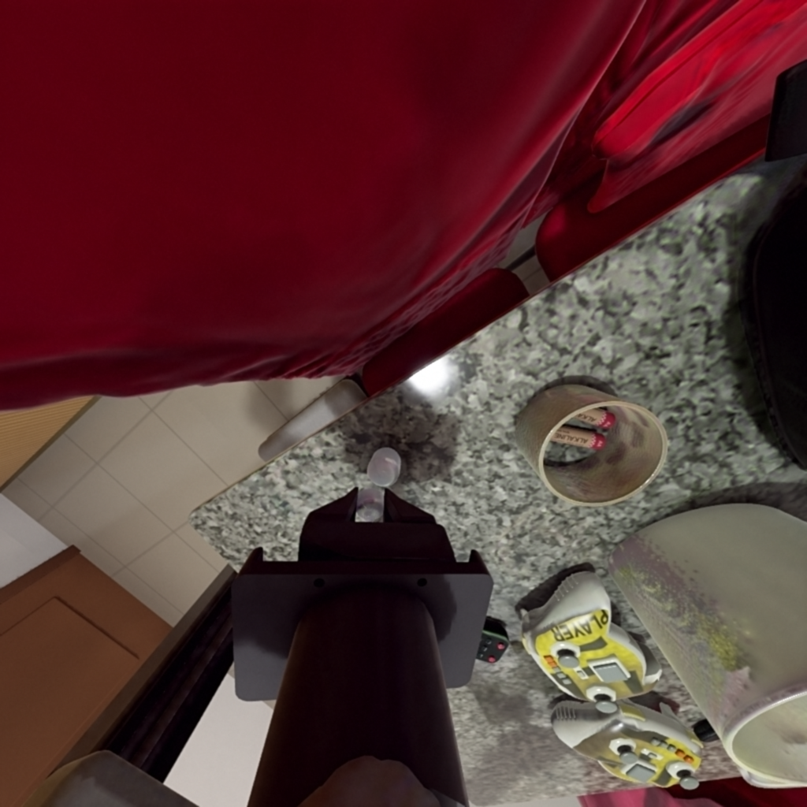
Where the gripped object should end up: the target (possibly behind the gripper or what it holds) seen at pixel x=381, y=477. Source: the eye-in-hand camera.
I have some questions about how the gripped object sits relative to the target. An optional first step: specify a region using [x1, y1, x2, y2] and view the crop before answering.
[330, 450, 430, 550]
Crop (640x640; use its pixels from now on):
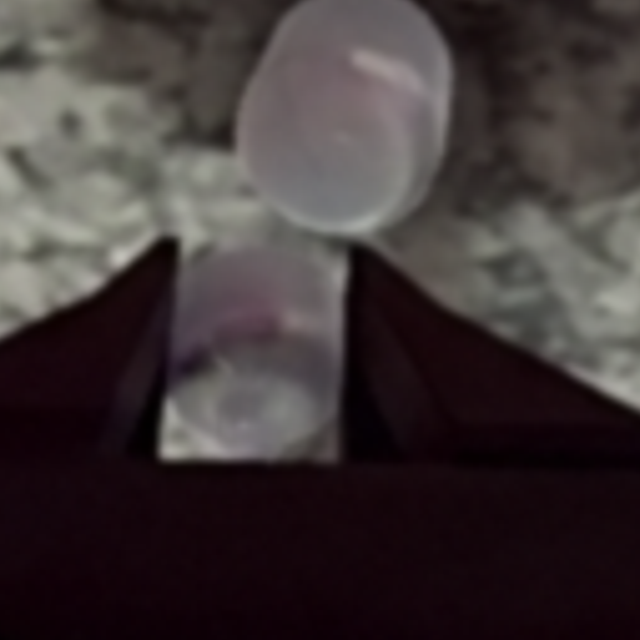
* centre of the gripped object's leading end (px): (258, 308)
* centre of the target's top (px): (327, 175)
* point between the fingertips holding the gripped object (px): (261, 283)
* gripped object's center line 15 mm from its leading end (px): (254, 403)
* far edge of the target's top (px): (311, 226)
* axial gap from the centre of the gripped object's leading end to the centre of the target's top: 13.8 mm
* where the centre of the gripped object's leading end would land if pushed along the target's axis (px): (280, 242)
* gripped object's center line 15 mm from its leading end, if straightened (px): (231, 391)
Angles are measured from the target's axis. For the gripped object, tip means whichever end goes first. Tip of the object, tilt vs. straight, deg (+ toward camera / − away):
4°
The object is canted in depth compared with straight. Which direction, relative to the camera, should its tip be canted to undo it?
Away from the camera
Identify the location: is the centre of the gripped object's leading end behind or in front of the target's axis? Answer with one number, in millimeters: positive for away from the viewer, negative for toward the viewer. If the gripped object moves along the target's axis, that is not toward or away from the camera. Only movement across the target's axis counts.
12.7
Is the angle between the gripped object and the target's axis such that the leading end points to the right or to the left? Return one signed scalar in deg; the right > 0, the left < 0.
-12
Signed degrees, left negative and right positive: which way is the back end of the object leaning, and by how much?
+12°
